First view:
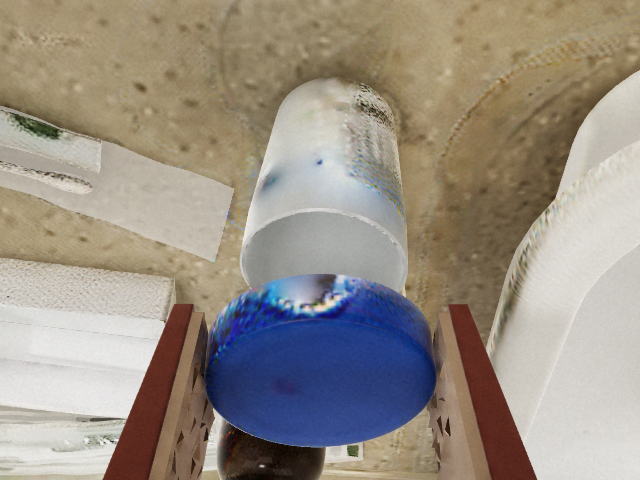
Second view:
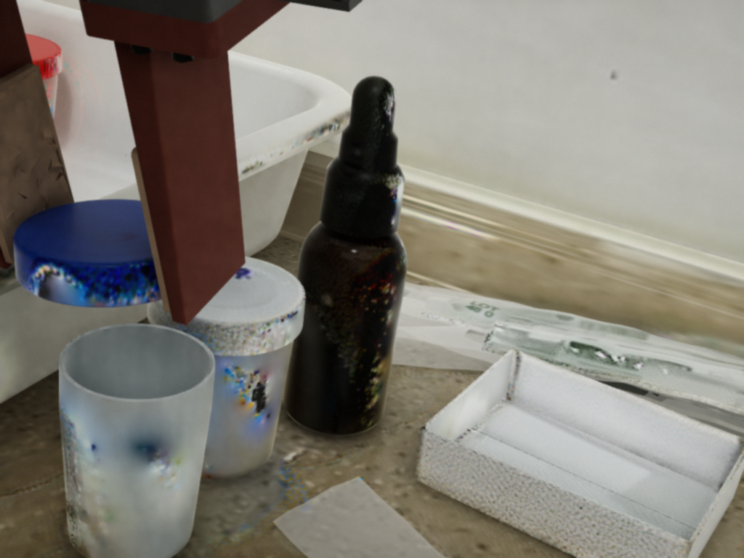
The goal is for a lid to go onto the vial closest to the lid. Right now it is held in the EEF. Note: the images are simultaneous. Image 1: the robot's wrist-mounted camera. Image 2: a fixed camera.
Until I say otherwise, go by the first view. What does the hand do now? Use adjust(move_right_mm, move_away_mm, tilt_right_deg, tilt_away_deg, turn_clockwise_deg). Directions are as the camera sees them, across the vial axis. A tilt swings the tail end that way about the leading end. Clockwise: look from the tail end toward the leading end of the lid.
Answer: adjust(-0.5, 9.8, -5, 1, 0)
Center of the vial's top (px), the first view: (323, 270)
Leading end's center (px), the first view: (319, 346)
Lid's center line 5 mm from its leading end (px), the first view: (320, 369)
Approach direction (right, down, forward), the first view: [0.06, -0.72, 0.69]
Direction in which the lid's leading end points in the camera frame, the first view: [-0.02, -0.71, 0.70]
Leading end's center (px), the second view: (111, 268)
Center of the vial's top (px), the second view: (138, 359)
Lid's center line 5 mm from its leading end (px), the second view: (110, 247)
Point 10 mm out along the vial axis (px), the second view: (140, 322)
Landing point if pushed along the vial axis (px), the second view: (108, 374)
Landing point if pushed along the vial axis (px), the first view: (328, 239)
